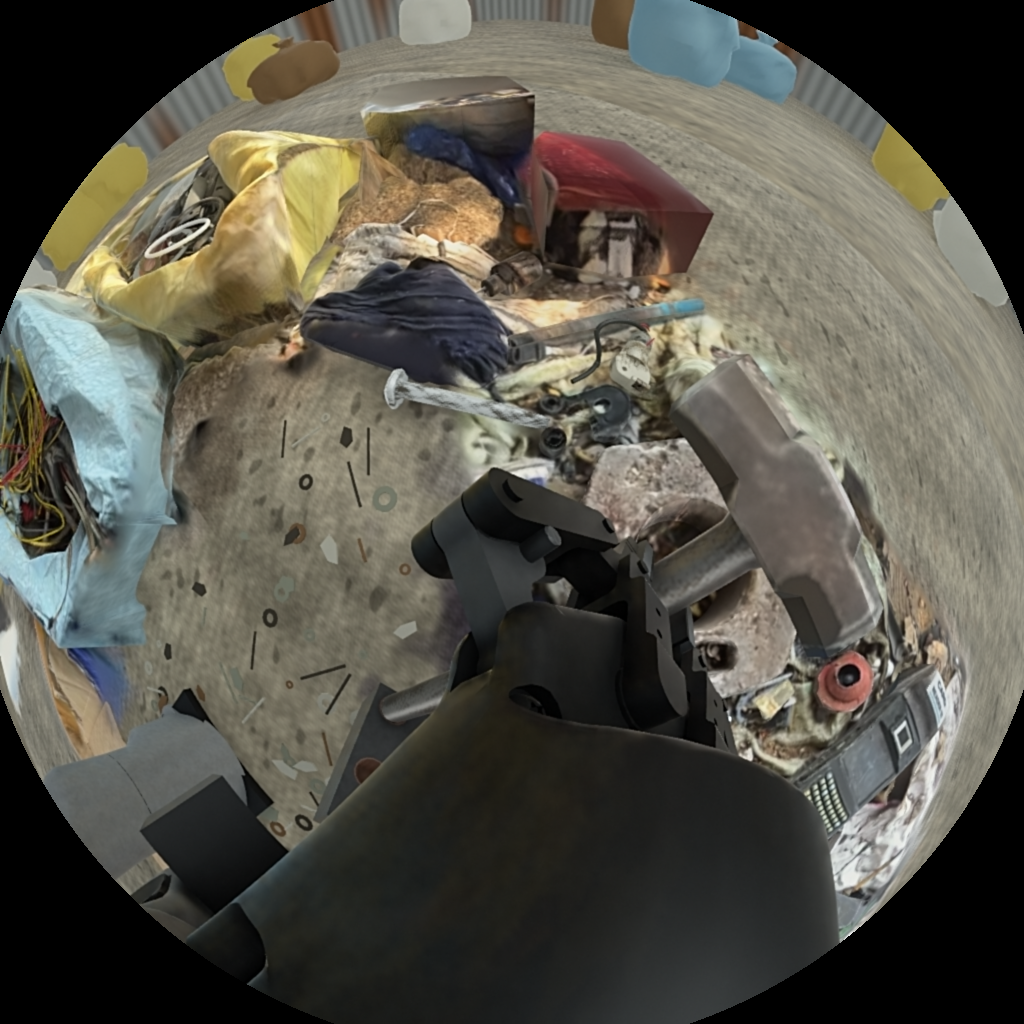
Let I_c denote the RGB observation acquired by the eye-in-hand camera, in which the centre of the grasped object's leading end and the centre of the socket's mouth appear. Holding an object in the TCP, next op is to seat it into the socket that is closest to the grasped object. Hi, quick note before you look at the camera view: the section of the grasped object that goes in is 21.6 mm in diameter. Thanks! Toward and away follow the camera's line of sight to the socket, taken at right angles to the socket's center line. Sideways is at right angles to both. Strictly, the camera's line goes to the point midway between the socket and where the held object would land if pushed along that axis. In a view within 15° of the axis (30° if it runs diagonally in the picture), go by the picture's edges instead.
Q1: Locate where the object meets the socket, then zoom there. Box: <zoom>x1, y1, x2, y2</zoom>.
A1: <zoom>360, 620, 460, 720</zoom>
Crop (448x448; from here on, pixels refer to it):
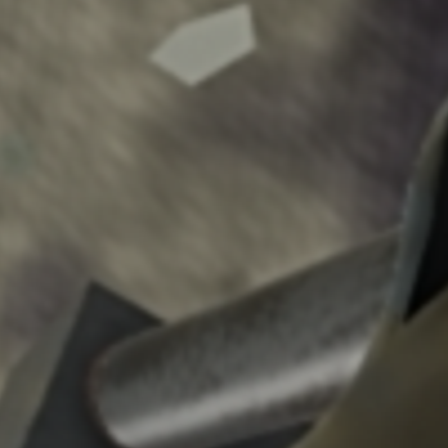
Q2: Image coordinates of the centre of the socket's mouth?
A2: [154, 403]
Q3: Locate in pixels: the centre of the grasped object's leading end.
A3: [148, 399]
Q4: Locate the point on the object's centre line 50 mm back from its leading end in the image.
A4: [307, 344]
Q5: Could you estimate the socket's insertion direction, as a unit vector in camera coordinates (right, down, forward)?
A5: [-0.60, 0.71, 0.38]
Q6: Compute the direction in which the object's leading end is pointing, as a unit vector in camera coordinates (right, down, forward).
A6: [-0.69, 0.54, 0.48]
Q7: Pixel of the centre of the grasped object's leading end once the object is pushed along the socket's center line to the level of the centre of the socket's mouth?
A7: [137, 409]
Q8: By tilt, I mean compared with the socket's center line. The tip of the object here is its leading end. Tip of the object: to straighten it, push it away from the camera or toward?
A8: Toward
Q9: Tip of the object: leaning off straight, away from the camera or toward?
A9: Away
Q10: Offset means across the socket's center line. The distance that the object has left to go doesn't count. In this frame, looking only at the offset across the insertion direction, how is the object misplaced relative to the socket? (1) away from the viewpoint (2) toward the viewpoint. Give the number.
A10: 2
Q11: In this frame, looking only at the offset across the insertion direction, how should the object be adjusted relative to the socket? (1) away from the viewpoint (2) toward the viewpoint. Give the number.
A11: 1
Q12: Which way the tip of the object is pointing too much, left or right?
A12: It points too much to the left.
